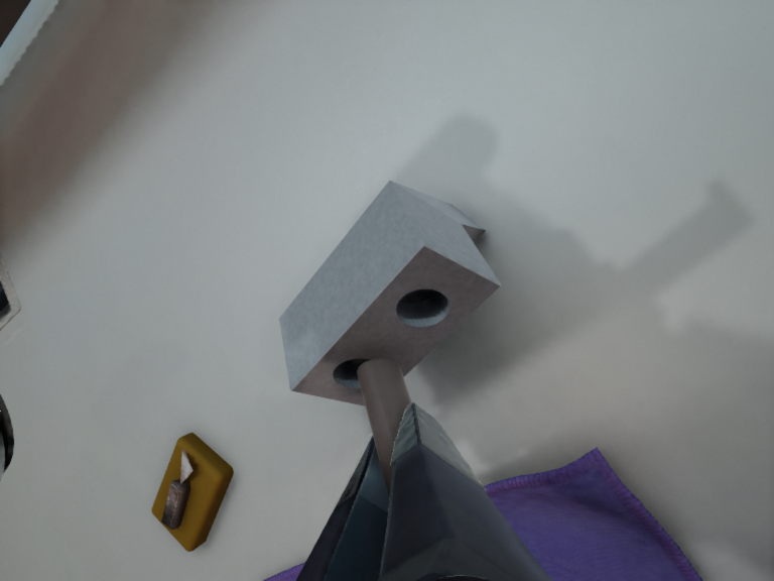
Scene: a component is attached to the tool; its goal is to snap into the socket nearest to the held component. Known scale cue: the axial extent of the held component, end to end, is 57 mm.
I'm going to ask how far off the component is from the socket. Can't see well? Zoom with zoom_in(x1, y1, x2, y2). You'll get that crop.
zoom_in(300, 270, 500, 470)
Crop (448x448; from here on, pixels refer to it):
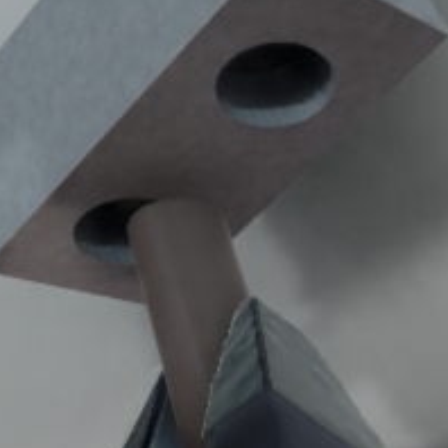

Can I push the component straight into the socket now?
Not yet. Move the component 6.6 mm left and 6.9 mm away from the camera. Then push it straight in.
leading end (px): (176, 225)
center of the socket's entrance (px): (131, 232)
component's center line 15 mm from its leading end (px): (204, 314)
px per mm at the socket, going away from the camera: 3.8
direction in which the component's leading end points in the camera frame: [-0.25, -0.67, 0.69]
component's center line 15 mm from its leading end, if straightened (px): (205, 314)
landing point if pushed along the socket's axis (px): (166, 192)
